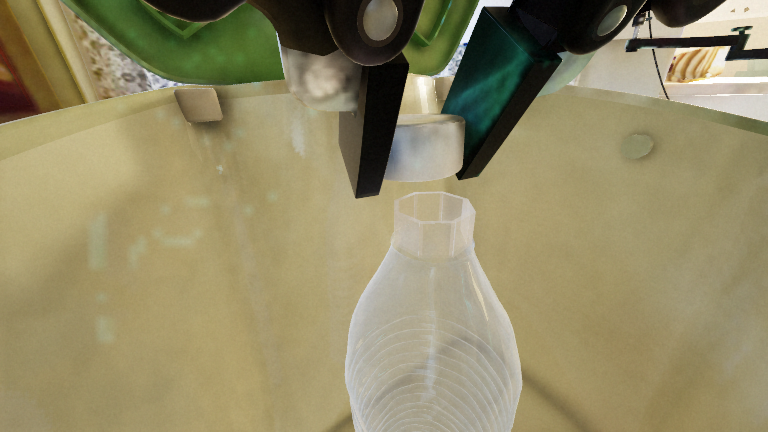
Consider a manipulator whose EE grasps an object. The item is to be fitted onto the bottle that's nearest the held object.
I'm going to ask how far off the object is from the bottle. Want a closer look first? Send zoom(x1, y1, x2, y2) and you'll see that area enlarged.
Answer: zoom(280, 40, 500, 260)
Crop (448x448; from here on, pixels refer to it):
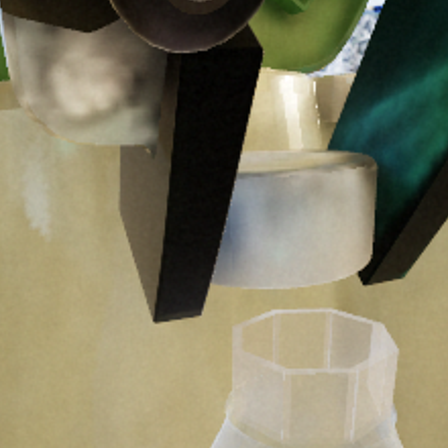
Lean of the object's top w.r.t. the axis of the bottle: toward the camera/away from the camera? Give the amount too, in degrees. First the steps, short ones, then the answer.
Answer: If it were straight, the object would be seen about 74° from end-on
It's seen about 74° from end-on
Its top leans 74 - 74 = 0°
Answer: 0°
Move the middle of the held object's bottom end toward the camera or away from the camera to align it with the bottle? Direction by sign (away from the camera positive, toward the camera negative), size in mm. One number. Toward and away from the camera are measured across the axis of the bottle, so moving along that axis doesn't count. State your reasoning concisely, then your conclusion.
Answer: Leading end at (269, 260), bottle at (310, 337)
Gap along the axis ≈ 8.4 mm
Pushed straight on, it lands at (269, 314)
Its miss has a component of 21.6 px away from the camera
Scale that way ≈ 2.67 px/mm
Offset = 21.6 / 2.67 = 8.1 mm
Answer: -8.1
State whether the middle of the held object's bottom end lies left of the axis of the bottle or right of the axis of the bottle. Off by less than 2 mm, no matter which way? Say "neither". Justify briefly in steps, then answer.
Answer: Leading end at (269, 260), bottle at (310, 337)
Gap along the axis ≈ 8.4 mm
Pushed straight on, it lands at (269, 314)
Its miss has a component of 41.8 px left
Scale that way ≈ 6.97 px/mm
Offset = 41.8 / 6.97 = 6.0 mm
Answer: left
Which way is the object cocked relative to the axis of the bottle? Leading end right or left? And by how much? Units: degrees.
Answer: 1° right
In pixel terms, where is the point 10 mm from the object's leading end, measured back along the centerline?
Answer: (269, 189)
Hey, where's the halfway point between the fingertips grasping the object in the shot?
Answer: (262, 249)
